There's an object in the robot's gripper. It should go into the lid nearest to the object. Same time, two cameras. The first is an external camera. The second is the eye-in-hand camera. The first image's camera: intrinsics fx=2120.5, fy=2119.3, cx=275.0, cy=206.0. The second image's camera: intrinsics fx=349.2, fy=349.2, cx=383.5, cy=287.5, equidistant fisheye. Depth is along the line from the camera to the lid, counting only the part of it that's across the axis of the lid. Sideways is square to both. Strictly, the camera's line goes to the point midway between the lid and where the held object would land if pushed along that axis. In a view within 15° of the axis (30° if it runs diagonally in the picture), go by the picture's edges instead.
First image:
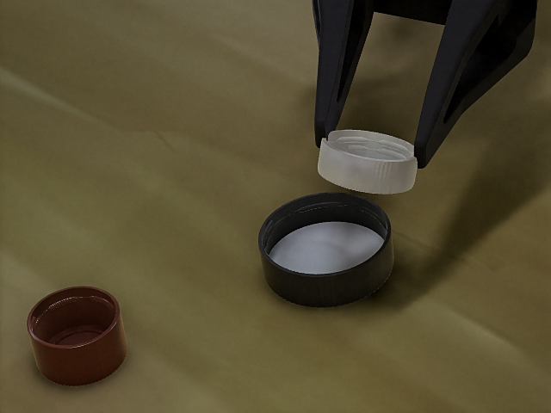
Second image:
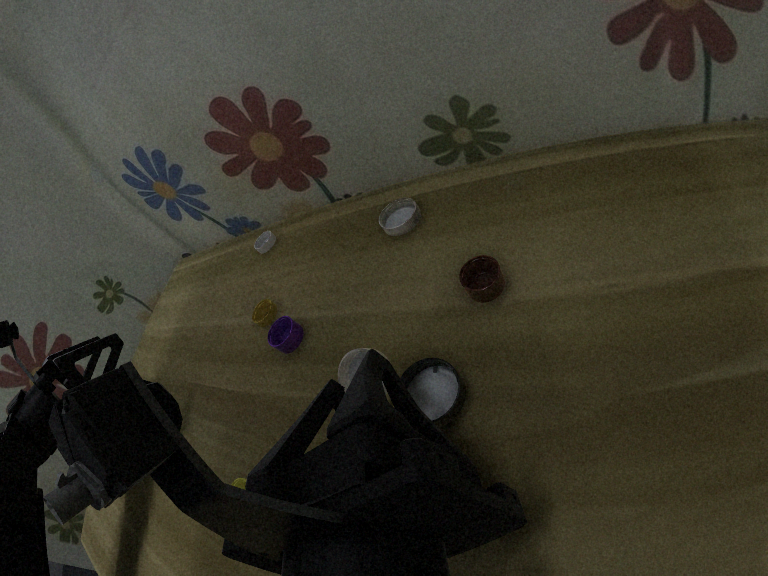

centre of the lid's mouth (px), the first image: (324, 233)
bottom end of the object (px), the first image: (365, 178)
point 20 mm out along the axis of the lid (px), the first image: (318, 184)
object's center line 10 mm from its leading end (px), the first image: (370, 147)
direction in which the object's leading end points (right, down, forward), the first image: [-0.15, 0.94, 0.31]
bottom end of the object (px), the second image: (370, 374)
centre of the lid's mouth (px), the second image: (426, 389)
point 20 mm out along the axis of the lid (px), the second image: (412, 379)
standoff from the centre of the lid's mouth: 32 mm
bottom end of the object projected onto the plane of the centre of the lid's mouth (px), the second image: (395, 391)
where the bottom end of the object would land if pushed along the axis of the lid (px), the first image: (374, 257)
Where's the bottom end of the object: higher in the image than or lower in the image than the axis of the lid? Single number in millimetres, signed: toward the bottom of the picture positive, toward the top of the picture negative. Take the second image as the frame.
12
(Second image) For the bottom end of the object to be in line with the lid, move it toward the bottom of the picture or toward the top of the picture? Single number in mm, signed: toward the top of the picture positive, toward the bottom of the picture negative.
12
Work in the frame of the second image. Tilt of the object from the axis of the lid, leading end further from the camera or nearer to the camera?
further
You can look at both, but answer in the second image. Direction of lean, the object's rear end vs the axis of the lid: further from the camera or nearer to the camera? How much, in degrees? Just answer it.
nearer, 16°
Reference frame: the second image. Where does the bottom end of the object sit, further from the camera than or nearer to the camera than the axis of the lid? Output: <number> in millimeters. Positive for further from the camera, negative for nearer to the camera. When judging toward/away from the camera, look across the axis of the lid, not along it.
18
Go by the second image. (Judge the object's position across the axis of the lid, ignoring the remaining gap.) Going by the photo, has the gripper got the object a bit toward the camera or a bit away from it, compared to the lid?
A bit away from the camera, 18 mm.
